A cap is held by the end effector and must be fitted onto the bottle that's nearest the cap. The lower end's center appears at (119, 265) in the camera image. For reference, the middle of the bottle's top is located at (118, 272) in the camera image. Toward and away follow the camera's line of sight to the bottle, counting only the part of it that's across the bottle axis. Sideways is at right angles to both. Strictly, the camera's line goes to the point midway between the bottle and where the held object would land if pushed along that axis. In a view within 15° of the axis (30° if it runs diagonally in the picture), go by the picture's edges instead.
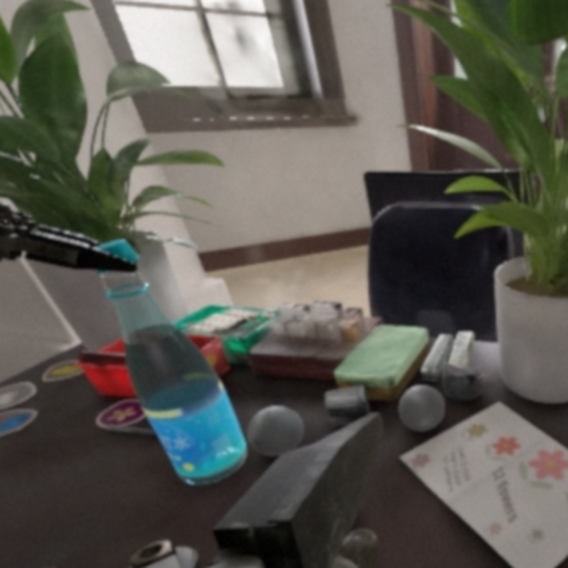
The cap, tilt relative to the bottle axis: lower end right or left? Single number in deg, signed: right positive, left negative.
+11.1
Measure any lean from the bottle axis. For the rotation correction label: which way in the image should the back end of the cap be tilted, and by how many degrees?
Right, 11.1°
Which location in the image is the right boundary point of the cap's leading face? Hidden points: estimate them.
(140, 257)
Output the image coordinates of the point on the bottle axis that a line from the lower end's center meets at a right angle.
(114, 266)
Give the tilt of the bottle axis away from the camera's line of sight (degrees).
75.1 degrees
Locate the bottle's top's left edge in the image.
(100, 276)
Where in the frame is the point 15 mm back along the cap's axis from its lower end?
(105, 248)
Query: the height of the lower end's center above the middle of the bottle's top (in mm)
6.1 mm
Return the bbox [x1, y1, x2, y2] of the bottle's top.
[100, 268, 136, 278]
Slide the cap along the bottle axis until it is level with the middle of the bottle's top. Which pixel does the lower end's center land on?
(122, 272)
